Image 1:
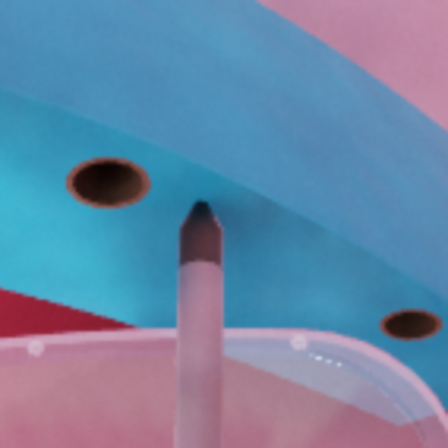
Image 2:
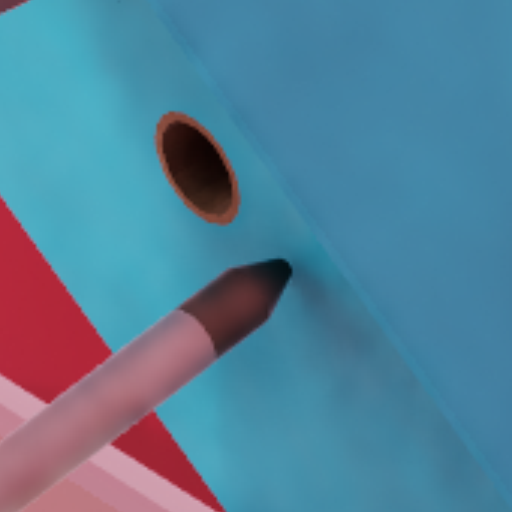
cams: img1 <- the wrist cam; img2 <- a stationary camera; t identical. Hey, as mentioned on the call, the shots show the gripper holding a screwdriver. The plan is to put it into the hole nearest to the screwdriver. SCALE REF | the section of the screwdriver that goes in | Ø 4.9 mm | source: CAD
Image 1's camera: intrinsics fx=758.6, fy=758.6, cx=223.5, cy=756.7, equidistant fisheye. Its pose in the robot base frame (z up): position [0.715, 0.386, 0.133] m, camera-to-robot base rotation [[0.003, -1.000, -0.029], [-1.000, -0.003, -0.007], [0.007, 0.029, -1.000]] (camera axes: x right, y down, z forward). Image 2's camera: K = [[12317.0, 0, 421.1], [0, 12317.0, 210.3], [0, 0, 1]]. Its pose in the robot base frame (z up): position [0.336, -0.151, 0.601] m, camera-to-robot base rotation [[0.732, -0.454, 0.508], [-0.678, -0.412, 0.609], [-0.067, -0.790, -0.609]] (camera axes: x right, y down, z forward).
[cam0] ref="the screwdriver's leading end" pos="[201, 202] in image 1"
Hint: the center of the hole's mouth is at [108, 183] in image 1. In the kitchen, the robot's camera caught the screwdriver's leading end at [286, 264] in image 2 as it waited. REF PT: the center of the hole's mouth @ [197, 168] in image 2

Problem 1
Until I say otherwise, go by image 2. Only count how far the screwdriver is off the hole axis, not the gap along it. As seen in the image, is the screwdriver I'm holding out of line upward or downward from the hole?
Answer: downward

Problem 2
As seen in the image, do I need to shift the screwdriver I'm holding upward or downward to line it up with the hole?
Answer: upward

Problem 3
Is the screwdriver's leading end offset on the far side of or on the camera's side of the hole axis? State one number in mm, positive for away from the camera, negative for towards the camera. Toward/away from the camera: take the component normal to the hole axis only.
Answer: -4.7

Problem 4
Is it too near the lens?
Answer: Yes

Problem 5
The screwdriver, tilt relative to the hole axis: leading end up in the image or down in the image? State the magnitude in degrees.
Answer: 5 deg up

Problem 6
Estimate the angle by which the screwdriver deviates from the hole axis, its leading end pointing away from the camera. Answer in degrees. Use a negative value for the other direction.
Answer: -5
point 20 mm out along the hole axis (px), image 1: [95, 333]
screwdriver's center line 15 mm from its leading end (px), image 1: [199, 318]
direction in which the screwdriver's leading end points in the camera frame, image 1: [0.00, -0.99, -0.15]
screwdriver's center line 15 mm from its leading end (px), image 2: [133, 382]
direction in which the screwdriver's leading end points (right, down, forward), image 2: [0.72, -0.55, 0.43]
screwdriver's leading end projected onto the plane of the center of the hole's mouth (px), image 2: [292, 261]
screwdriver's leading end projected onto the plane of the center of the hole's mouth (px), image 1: [201, 198]

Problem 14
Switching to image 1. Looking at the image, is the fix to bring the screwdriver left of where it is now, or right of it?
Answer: The fix is to bring it left.

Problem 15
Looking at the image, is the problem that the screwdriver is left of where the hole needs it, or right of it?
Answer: It's right of it.
